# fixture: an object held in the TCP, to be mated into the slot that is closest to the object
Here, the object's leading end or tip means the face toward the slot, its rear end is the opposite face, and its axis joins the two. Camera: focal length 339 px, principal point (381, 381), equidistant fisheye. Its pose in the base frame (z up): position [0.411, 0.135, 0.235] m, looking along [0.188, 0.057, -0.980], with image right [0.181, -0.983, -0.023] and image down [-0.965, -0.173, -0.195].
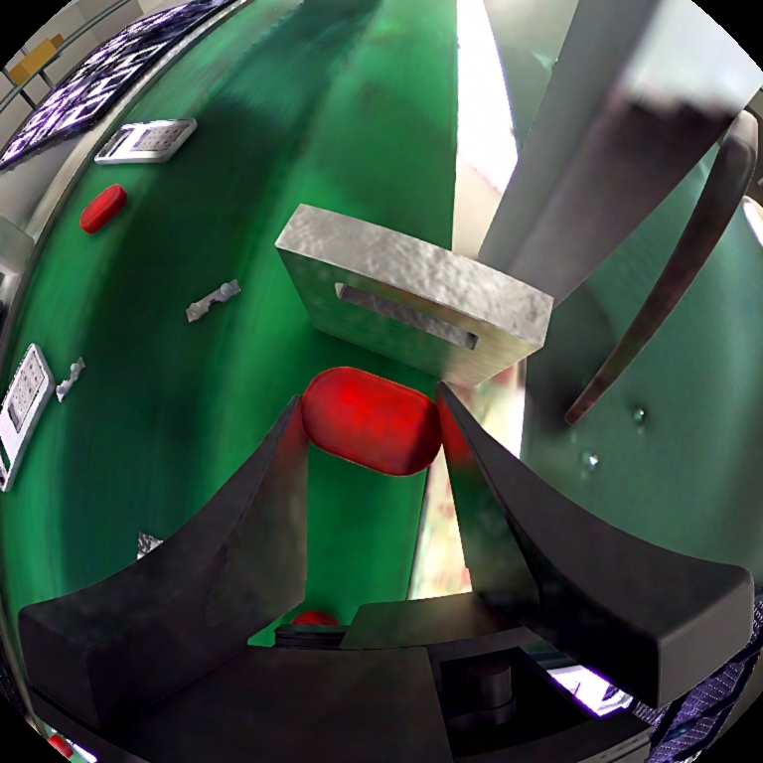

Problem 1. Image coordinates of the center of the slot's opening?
(407, 316)
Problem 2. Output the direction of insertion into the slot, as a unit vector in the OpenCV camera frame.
[0.37, -0.91, 0.17]
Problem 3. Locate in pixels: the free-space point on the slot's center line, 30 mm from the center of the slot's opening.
(377, 389)
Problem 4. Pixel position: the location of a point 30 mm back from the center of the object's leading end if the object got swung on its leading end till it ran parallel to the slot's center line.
(357, 452)
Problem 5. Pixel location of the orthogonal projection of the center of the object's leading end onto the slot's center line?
(383, 373)
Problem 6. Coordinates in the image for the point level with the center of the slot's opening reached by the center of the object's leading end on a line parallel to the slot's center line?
(408, 328)
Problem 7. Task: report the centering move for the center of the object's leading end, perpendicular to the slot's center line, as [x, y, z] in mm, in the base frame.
[0.2, 1.2, 11.7]
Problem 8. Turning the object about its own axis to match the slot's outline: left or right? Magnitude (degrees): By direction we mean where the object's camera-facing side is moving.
0°
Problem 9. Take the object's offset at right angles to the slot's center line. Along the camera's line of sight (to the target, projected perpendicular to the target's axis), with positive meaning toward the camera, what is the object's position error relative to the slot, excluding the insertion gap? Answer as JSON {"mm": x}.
{"mm": -11.5}
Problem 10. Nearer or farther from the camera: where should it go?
nearer
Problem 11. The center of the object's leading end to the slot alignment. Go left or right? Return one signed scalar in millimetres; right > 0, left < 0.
-2.3
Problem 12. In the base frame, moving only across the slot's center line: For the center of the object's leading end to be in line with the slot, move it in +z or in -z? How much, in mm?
+z, 11.7 mm
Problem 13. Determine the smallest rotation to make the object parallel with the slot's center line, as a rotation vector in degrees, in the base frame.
[0, 0, -1]
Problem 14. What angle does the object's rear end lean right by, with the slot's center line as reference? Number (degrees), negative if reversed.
1
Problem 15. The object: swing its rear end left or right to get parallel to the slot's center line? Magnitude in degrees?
Left, 1°
